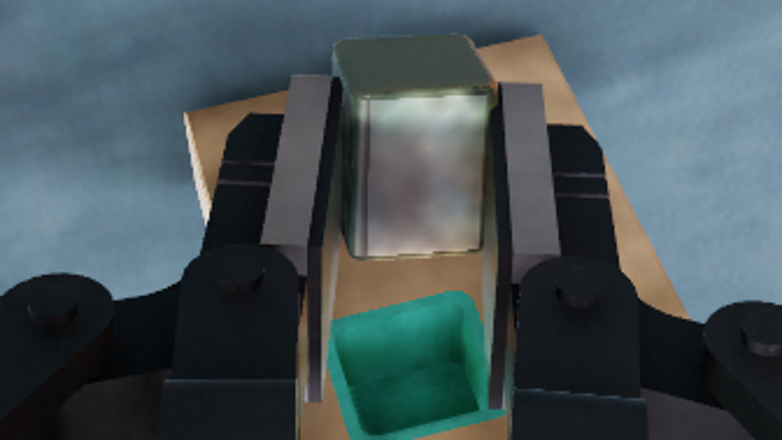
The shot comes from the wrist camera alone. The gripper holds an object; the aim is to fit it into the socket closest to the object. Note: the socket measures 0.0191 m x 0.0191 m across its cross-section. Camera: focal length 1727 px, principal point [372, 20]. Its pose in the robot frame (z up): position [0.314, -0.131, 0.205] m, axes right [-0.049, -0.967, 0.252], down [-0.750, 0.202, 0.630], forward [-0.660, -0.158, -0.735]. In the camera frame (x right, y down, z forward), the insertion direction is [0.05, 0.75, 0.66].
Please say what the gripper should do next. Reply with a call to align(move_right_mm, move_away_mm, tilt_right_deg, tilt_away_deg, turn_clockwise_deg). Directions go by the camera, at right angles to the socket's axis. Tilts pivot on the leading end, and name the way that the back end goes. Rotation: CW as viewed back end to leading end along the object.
align(-0.3, -0.4, -4, -20, -5)

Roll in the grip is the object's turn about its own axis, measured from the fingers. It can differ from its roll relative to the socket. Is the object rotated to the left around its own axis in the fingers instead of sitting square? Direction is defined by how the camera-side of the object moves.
No

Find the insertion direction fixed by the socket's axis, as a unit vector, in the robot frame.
[-1.00, 0.00, 0.00]

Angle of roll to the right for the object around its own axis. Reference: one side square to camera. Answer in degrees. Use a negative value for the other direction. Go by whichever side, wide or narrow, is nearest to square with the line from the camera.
12

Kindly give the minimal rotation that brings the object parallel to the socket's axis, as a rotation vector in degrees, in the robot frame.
[0, -18, 9]
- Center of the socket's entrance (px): [413, 367]
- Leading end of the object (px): [408, 226]
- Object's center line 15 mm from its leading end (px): [411, 119]
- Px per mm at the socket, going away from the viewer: 5.9
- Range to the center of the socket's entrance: 24.4 cm
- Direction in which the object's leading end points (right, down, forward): [-0.02, 0.93, 0.36]
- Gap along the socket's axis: 28.5 mm
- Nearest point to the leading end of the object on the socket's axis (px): [406, 229]
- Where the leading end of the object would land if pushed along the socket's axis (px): [415, 364]
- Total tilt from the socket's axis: 21°
